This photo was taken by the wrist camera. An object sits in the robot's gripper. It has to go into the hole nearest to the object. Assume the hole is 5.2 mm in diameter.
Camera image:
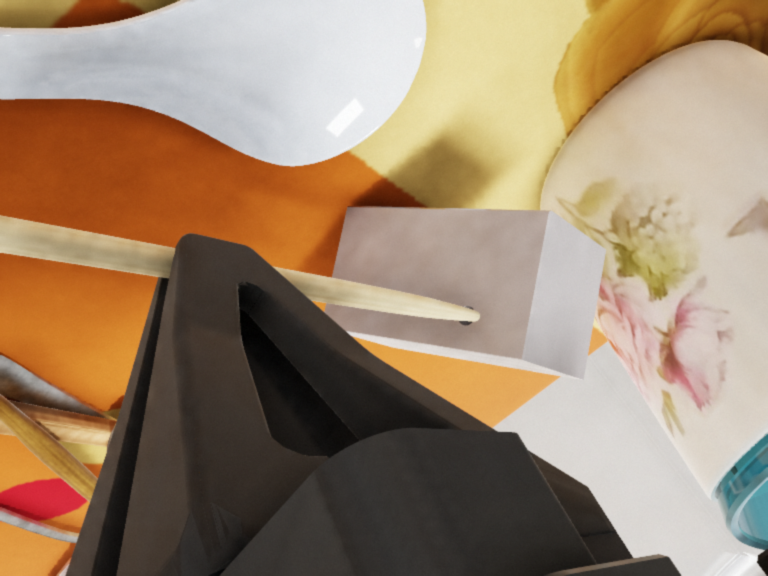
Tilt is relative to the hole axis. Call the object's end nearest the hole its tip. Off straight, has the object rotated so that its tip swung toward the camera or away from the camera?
Toward the camera
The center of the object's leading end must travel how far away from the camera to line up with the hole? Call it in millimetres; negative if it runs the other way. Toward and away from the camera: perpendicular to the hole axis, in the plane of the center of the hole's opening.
4.9
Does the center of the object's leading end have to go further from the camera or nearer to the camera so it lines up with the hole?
further
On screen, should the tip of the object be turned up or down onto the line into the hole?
down
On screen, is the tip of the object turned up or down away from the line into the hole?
up
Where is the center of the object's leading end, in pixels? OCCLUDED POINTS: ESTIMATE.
(477, 316)
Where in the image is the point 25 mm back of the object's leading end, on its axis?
(408, 304)
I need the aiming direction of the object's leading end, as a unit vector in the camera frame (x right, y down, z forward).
[0.71, 0.13, 0.69]
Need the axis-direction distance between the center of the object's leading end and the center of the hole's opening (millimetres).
2.9
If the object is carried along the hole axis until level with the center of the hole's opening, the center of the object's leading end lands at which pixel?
(482, 318)
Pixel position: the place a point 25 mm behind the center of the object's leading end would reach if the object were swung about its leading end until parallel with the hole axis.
(422, 295)
